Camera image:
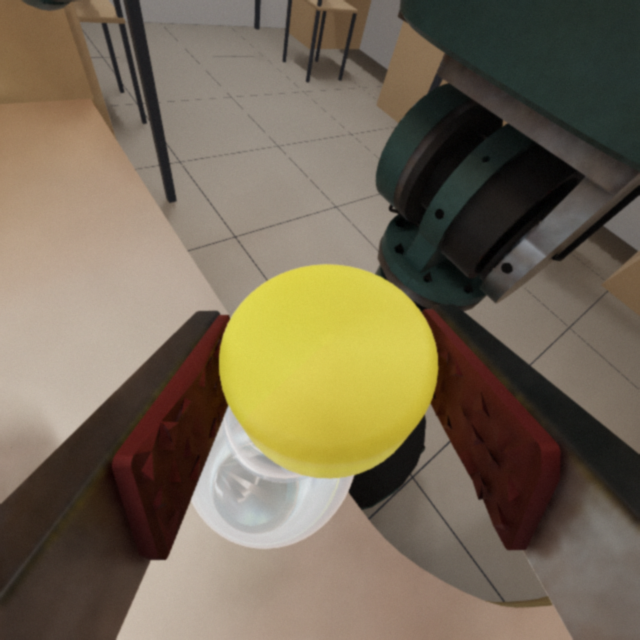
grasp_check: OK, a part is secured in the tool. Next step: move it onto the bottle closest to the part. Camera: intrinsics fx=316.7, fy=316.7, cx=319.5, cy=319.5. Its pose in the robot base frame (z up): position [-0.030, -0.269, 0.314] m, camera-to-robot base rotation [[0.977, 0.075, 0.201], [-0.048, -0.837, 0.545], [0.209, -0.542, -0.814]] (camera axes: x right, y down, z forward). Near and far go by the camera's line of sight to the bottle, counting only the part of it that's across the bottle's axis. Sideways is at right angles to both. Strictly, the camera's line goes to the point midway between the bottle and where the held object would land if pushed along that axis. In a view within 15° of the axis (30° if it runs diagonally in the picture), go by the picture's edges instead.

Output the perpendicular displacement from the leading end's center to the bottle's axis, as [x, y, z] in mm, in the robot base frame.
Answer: [-4.9, 2.3, 0.0]
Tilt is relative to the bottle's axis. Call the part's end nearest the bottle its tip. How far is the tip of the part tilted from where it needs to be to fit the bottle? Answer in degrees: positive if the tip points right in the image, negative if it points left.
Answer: +11°
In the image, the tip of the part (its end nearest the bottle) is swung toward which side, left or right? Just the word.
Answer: right
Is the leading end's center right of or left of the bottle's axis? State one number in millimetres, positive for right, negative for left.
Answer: 5
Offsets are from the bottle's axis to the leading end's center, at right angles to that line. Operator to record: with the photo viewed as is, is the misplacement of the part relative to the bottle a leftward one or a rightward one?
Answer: Rightward
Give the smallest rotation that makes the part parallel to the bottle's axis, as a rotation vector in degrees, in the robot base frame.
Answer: [0, 12, 0]
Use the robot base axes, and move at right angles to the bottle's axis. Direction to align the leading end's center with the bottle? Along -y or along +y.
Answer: +y
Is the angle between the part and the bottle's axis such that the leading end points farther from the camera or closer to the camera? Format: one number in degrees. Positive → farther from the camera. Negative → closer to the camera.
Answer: 6
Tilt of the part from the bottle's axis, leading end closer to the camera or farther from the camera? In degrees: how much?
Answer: Farther, 6°
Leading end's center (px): (326, 378)
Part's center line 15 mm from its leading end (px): (328, 346)
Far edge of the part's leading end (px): (357, 309)
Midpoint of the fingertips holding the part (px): (326, 344)
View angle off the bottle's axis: 22°
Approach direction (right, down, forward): [-0.21, 0.54, 0.81]
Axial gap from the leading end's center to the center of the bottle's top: 17 mm
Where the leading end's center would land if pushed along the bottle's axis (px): (312, 403)
